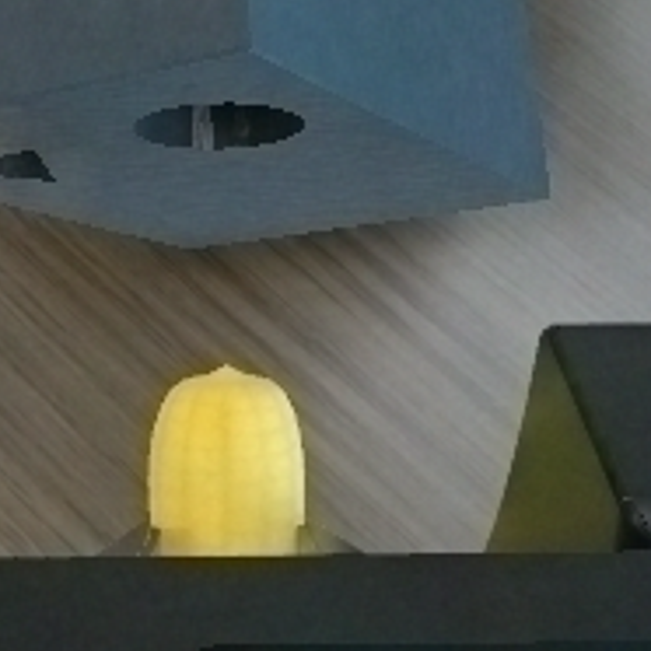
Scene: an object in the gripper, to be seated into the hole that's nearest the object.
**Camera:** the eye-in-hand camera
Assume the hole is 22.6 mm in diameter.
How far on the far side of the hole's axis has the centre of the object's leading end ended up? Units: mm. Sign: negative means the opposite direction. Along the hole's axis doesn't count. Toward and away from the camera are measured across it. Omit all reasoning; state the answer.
-3
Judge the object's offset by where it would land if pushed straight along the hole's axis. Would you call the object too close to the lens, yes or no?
Yes
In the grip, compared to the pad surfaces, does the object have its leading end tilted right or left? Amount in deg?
0°
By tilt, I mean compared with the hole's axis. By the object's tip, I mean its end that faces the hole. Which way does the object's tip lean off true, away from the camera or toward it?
Toward
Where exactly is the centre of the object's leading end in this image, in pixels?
(225, 364)
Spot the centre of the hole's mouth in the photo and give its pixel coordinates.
(218, 127)
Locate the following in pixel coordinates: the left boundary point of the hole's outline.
(131, 129)
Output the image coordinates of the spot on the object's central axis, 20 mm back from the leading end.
(227, 547)
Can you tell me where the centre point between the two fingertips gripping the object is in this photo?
(221, 555)
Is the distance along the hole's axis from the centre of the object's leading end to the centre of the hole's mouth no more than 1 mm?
No
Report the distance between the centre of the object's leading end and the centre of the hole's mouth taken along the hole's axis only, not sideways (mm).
29 mm
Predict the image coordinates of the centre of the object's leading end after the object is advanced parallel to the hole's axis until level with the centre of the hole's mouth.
(219, 121)
